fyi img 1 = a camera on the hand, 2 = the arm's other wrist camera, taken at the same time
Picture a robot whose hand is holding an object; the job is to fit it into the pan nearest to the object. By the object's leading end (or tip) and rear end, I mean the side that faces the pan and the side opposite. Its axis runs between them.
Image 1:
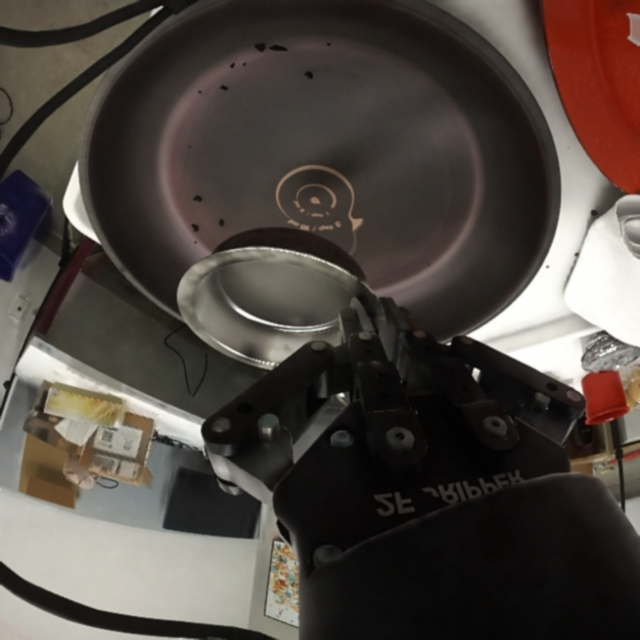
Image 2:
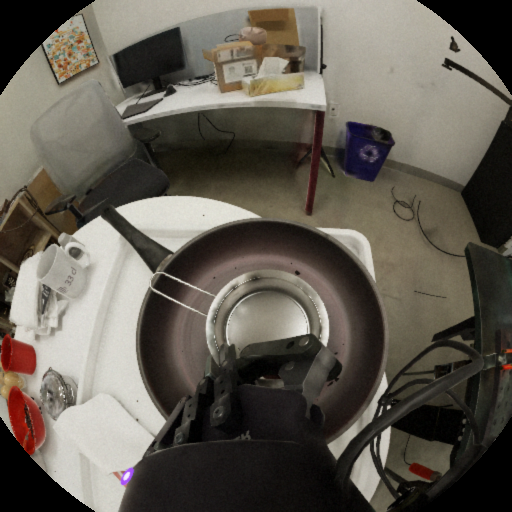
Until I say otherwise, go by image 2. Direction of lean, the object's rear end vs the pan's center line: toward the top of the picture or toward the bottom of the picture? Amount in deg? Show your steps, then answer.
Leading end at (267, 330)
20 mm back along its center line: (267, 327)
If it were straight, that would be at (266, 326)
The difference has a component of 1.0 px toward the bottom of the picture
At about 1.18 px/mm, that's 1.0 / 1.18 = 0.8 mm
Its rear end leans asin(0.8 / 20) = 2° that way, so its leading end points toward the top of the picture
Final answer: 2° down
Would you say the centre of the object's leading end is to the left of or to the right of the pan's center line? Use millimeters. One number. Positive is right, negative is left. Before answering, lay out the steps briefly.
Leading end at (267, 330), pan at (256, 329)
Gap along the axis ≈ 35.1 mm
Pushed straight in, it lands at (268, 335)
Its miss has a component of 12.1 px right
Scale that way ≈ 0.93 px/mm
Offset = 12.1 / 0.93 = 13.0 mm
Final answer: 13.0
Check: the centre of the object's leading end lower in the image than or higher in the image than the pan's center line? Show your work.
Leading end at (267, 330), pan at (256, 329)
Gap along the axis ≈ 35.1 mm
Pushed straight in, it lands at (268, 335)
Its miss has a component of 7.1 px toward the bottom of the picture
Scale that way ≈ 0.9 px/mm
Offset = 7.1 / 0.9 = 7.9 mm
Final answer: Lower
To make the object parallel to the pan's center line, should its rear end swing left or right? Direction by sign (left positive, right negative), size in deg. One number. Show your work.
Leading end at (267, 330)
20 mm back along its center line: (267, 327)
If it were straight, that would be at (266, 326)
The difference has a component of 0.8 px right
At about 1.22 px/mm, that's 0.8 / 1.22 = 0.7 mm
Its rear end leans asin(0.7 / 20) = 2° that way, so its leading end points left
Final answer: 2
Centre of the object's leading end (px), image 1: (286, 286)
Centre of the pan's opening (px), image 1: (304, 256)
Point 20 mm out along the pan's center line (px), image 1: (300, 281)
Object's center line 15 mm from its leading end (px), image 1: (281, 309)
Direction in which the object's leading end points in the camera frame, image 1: [0.10, -0.82, 0.57]
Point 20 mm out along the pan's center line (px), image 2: (254, 325)
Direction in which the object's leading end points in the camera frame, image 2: [0.06, 0.46, 0.89]
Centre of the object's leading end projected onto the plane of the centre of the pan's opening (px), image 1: (296, 239)
